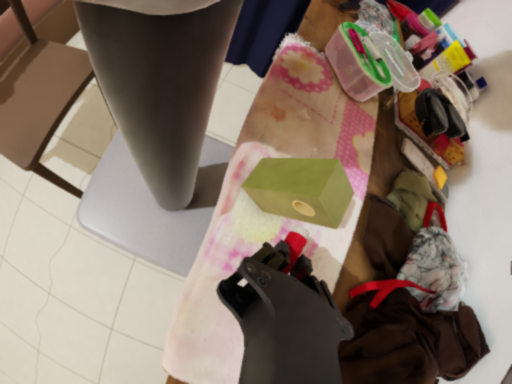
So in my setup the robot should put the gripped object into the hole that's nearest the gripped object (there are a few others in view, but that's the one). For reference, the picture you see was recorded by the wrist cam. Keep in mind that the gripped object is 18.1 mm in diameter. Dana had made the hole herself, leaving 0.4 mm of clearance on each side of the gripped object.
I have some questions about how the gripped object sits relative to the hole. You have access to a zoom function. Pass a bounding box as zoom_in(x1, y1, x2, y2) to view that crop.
zoom_in(250, 180, 350, 280)
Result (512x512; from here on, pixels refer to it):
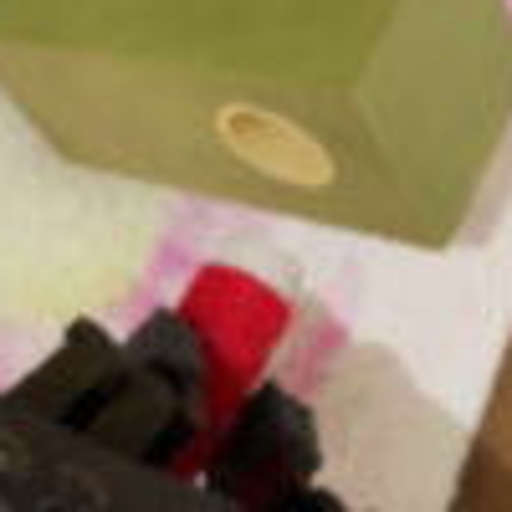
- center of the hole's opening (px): (274, 146)
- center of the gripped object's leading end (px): (267, 255)
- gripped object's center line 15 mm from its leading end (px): (224, 328)
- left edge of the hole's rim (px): (227, 119)
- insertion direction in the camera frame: [0.54, -0.76, 0.36]
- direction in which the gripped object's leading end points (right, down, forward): [0.53, -0.76, 0.36]
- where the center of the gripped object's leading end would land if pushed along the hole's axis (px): (310, 179)
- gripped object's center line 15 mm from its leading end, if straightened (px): (223, 328)
